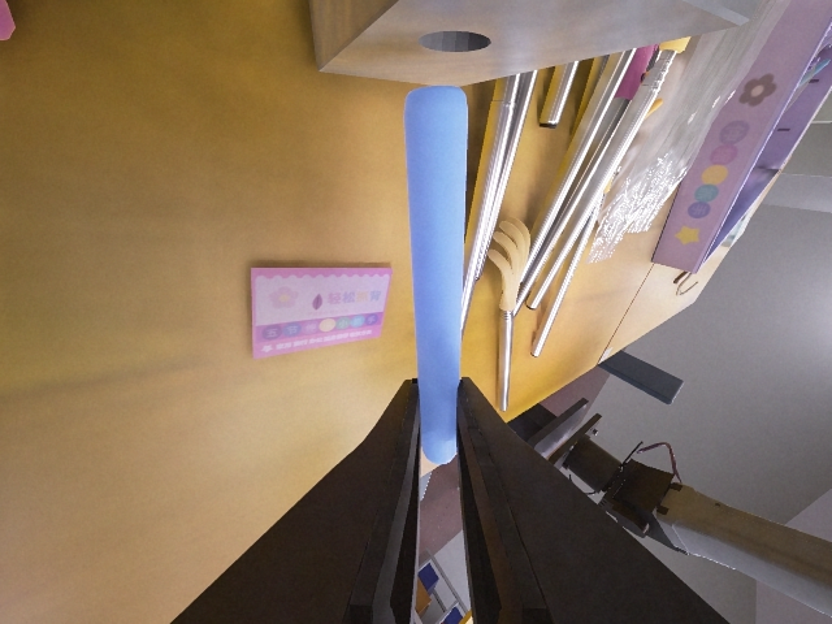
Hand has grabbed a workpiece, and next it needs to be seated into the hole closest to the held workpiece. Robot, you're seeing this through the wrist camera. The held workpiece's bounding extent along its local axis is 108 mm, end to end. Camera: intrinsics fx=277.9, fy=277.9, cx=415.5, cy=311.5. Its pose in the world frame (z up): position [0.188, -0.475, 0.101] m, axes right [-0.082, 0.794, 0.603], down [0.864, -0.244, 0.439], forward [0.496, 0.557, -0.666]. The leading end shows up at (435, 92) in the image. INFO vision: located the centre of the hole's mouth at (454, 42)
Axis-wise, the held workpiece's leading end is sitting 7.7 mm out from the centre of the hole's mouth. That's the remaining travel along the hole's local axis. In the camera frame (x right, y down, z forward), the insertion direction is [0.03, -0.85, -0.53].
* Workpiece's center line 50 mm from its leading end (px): (437, 318)
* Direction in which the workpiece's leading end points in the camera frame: [-0.05, -0.89, -0.46]
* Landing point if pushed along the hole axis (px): (437, 37)
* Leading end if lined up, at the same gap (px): (450, 94)
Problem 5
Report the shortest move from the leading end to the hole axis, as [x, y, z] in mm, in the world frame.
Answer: [-0.3, 4.2, -0.2]
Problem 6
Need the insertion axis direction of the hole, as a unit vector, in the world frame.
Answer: [-1.00, -0.06, 0.00]
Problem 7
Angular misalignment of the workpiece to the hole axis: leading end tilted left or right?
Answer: Left
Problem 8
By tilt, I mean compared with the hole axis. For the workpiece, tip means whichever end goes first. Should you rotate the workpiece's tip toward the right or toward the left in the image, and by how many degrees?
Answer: Toward the right, 5°
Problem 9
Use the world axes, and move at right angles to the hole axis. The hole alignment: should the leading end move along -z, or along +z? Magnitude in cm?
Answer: -z, 0.02 cm
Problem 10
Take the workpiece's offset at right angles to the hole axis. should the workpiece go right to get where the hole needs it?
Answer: yes
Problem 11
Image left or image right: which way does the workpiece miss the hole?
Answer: Image left
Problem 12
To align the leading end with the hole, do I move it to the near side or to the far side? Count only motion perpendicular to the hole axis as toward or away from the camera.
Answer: Far side
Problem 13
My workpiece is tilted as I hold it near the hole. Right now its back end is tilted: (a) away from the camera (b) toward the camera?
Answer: b
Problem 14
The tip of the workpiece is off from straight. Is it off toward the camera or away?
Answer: away
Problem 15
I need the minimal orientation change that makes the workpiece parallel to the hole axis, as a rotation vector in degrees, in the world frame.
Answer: [0, 6, -1]
